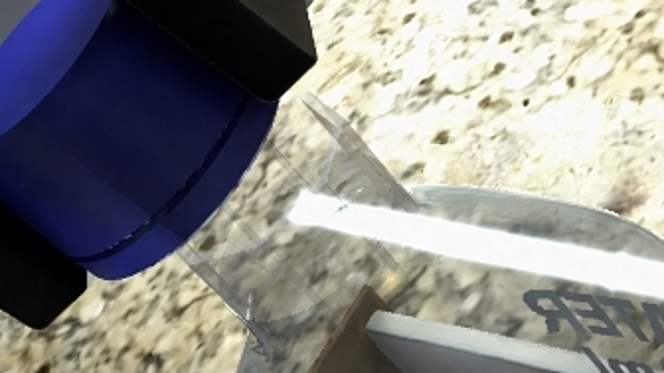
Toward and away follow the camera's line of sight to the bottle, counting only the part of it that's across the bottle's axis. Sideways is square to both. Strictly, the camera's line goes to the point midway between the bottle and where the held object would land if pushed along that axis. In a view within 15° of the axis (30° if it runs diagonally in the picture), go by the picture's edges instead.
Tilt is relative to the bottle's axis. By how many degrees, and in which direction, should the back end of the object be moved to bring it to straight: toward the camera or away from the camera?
7.7°, toward the camera
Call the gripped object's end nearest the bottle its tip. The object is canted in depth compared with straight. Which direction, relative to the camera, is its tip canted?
Toward the camera
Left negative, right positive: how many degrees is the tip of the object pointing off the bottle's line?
9.0°
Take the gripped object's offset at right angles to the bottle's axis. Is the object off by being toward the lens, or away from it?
Toward the lens, 2 mm.
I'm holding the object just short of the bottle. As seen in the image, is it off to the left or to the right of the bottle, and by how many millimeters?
To the left, 4 mm
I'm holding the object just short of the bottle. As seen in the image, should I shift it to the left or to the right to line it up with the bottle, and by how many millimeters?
To the right, 4 mm
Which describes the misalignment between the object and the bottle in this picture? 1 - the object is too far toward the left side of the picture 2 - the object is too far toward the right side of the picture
1
